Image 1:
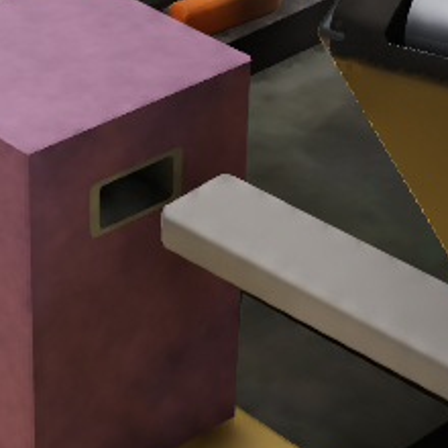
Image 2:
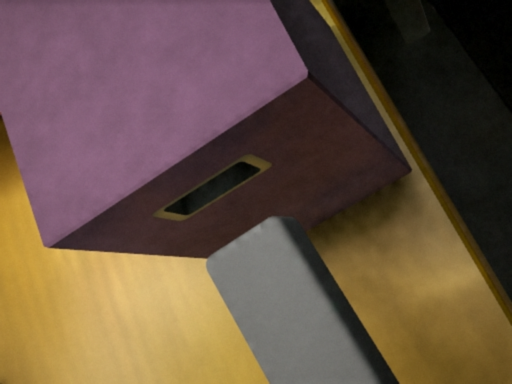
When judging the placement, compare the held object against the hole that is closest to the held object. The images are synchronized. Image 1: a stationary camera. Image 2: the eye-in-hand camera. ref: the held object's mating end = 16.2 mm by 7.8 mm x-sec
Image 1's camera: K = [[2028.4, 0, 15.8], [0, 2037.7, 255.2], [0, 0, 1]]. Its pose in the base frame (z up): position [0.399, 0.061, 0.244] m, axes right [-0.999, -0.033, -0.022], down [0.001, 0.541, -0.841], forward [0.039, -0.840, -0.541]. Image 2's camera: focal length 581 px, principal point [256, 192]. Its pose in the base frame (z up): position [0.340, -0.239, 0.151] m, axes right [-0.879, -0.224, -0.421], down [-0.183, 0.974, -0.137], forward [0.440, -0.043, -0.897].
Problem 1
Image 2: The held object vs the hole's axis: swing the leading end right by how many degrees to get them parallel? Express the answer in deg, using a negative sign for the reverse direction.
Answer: 6

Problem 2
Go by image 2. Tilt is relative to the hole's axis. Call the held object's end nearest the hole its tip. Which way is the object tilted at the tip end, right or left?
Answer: Left

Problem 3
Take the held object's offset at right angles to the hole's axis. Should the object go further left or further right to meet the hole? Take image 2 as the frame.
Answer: left

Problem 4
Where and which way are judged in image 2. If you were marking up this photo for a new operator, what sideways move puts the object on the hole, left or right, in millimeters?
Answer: Left, 1.9 mm

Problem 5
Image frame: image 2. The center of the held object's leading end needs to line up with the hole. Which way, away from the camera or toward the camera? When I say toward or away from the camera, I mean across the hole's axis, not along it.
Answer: Away

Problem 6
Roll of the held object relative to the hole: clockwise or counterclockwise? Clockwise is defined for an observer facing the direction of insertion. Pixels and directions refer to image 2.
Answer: Counterclockwise

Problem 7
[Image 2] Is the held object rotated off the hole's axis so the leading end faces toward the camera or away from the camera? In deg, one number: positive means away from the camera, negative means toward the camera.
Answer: 0
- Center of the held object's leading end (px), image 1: [188, 206]
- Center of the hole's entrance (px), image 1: [136, 192]
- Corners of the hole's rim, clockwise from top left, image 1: [99, 187], [173, 153], [173, 197], [99, 230]
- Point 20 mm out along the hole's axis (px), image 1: [216, 239]
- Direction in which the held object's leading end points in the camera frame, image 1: [-0.70, -0.41, 0.59]
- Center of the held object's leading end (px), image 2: [245, 235]
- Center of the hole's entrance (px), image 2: [212, 189]
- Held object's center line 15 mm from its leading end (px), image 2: [290, 313]
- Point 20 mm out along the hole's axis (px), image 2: [258, 293]
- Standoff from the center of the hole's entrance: 0.0104 m
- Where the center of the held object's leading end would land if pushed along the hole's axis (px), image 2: [221, 182]
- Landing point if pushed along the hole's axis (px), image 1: [147, 182]

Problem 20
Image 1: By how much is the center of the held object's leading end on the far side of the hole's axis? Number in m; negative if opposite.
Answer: 0.0012

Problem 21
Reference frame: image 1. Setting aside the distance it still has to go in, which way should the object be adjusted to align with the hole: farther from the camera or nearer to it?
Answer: Nearer
